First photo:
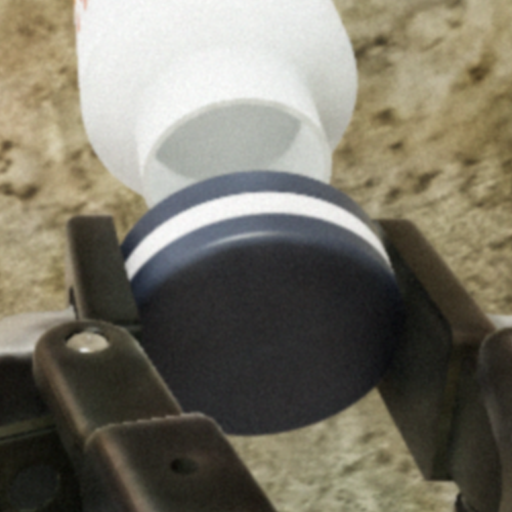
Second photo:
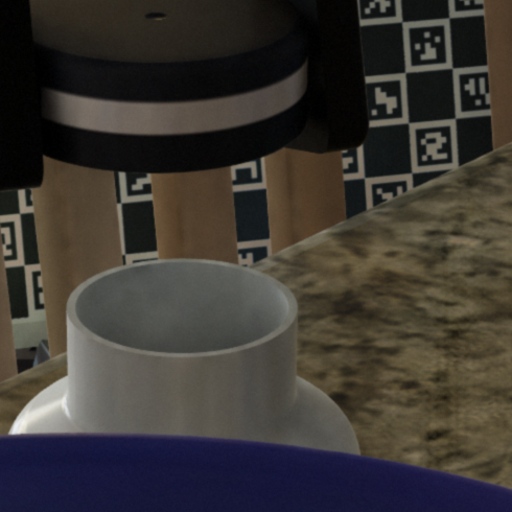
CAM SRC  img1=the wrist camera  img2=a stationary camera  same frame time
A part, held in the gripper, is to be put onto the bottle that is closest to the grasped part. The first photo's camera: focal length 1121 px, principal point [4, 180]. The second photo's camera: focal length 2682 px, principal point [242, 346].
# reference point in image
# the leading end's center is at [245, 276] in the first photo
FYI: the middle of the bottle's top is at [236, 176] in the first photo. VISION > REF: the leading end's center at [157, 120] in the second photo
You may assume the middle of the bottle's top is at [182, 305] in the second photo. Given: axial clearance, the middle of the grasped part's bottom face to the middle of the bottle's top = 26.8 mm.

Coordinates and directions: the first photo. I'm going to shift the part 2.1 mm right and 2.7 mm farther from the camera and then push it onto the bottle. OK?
Yes. It's already straight, so go ahead.
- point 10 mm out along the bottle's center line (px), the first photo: [245, 214]
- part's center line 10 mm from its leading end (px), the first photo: [256, 323]
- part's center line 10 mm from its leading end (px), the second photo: [156, 48]
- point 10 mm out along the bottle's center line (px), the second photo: [182, 239]
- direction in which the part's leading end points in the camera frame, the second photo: [-0.01, 0.90, 0.43]
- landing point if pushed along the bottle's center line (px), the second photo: [157, 302]
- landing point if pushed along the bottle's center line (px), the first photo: [220, 166]
